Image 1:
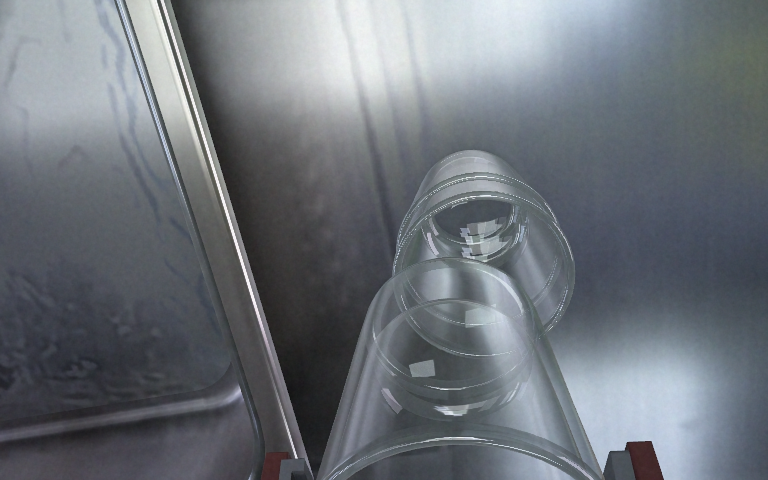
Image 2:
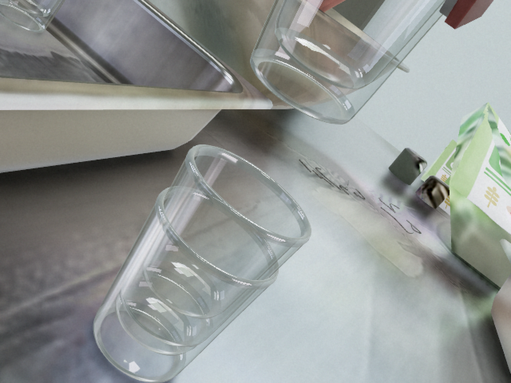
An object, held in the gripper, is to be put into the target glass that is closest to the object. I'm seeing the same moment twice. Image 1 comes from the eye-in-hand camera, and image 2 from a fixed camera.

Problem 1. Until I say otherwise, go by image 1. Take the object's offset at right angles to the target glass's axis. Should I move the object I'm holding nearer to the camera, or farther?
I should move it farther.
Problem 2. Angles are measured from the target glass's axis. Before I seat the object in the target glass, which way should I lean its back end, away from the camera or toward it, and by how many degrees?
Toward the camera, by 10 degrees.
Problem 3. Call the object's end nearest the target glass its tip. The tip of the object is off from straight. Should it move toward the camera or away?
away
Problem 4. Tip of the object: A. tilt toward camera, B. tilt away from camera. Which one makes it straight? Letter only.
B
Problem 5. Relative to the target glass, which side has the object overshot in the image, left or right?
Left
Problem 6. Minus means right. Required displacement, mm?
-9.4 mm
